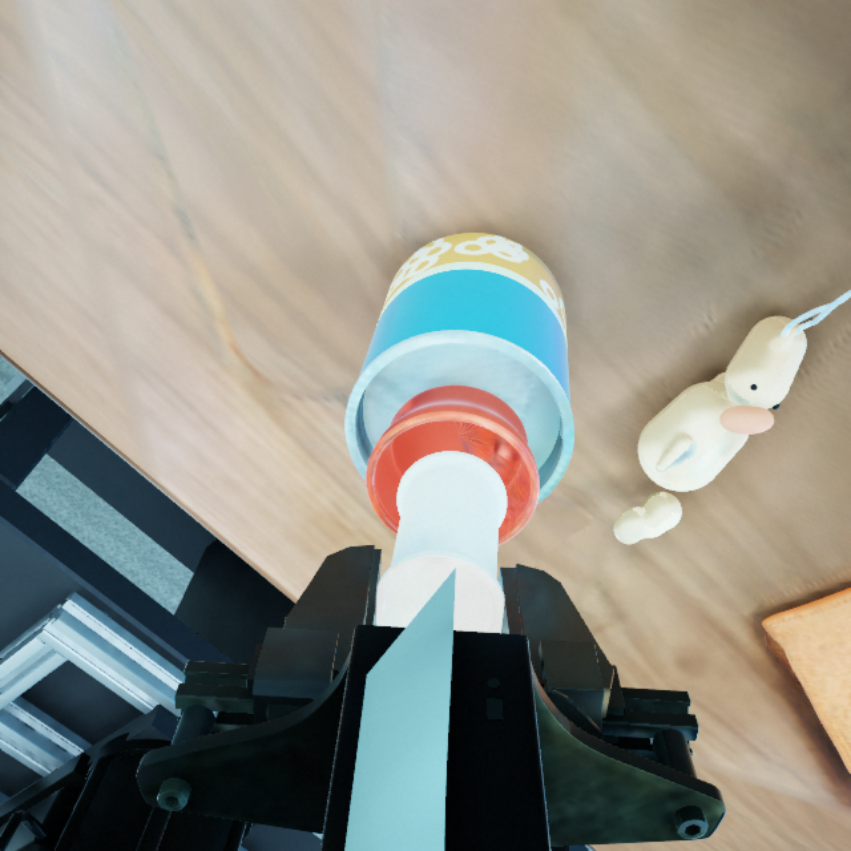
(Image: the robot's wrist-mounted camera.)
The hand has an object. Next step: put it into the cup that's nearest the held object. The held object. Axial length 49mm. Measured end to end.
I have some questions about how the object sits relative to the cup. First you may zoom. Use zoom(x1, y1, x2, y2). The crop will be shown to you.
zoom(260, 340, 600, 680)
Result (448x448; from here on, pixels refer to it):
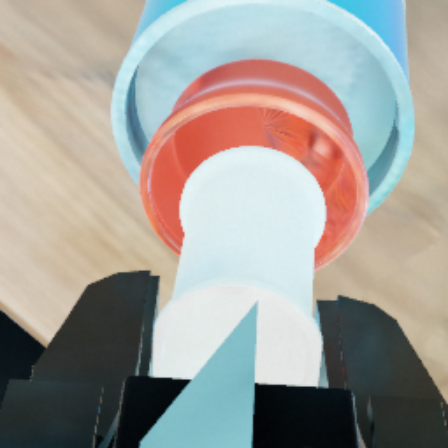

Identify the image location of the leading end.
[252, 209]

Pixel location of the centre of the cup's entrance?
[252, 195]

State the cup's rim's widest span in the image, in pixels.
209 px

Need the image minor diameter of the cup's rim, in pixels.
167 px

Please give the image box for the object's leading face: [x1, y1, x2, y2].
[181, 145, 325, 270]

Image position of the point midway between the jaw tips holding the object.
[236, 317]

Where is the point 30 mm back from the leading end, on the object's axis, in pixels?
[243, 293]

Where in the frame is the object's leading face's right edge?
[324, 219]

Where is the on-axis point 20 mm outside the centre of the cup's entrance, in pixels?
[244, 257]

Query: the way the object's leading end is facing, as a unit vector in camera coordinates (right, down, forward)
[0.08, -0.43, 0.90]

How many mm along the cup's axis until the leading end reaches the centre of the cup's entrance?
5 mm

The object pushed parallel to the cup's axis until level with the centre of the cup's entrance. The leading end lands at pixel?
[254, 195]

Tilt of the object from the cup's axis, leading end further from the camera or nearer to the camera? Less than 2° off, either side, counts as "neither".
Further

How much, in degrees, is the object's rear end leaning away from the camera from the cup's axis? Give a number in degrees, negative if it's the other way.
-7

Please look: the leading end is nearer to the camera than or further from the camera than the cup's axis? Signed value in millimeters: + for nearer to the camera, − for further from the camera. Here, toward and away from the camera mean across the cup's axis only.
0
